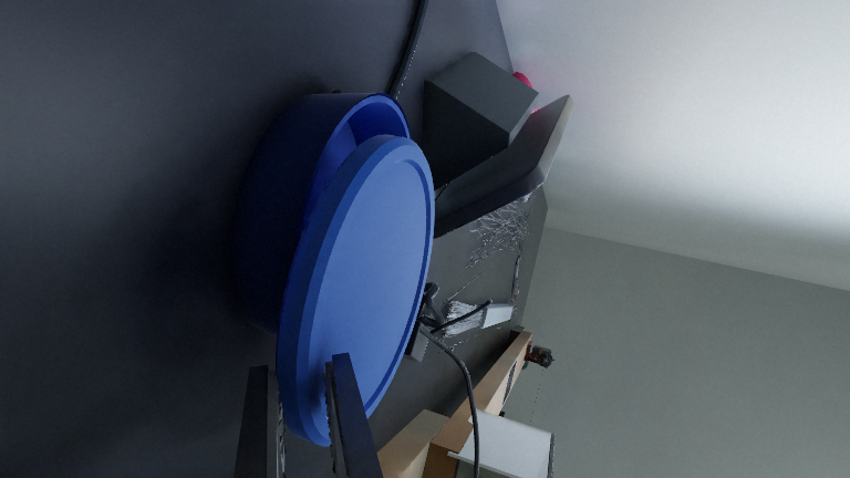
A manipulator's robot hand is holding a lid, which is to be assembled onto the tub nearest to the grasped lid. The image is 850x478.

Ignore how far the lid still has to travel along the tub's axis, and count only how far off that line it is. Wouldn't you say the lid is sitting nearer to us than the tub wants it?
Yes
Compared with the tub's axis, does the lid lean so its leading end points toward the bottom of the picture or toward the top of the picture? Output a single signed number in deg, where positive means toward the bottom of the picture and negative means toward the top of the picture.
0
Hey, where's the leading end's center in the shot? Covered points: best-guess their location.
(361, 284)
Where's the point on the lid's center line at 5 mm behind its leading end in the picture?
(375, 288)
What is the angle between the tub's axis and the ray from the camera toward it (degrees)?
67
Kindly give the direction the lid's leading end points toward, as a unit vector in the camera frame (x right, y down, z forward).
[-0.93, -0.22, 0.28]
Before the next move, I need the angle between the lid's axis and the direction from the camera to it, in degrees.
68
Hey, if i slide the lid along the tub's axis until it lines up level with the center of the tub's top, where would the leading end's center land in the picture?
(342, 279)
